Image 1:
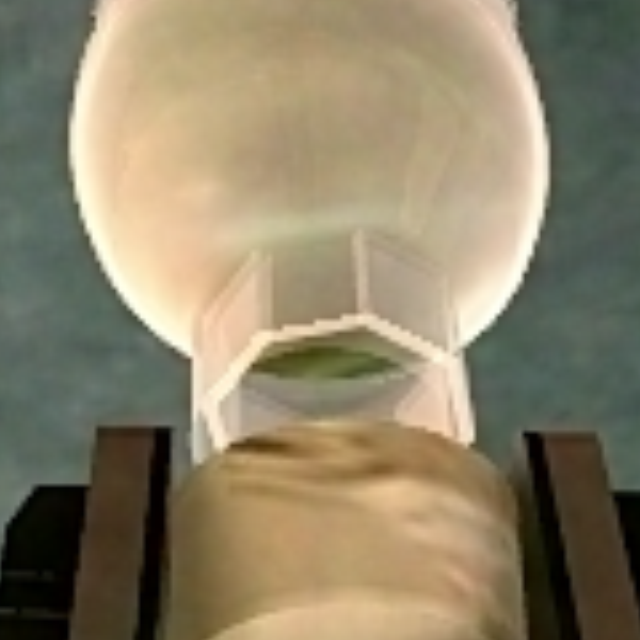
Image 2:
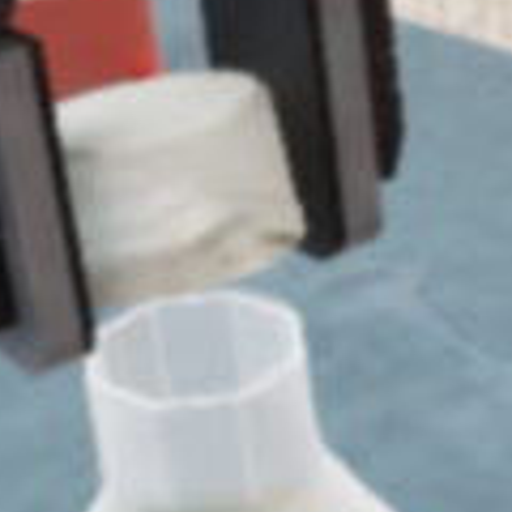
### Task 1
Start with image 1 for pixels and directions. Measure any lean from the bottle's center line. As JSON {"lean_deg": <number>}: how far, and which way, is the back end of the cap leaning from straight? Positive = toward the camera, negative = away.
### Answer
{"lean_deg": -10.4}

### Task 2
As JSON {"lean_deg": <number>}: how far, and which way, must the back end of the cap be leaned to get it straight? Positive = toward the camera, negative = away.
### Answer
{"lean_deg": 10.4}

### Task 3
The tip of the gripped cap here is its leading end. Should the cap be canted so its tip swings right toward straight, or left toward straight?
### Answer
Left

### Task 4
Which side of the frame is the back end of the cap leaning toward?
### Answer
Left

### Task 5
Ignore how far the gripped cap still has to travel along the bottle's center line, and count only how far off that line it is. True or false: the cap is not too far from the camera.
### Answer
False

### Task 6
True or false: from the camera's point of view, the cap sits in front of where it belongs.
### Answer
False
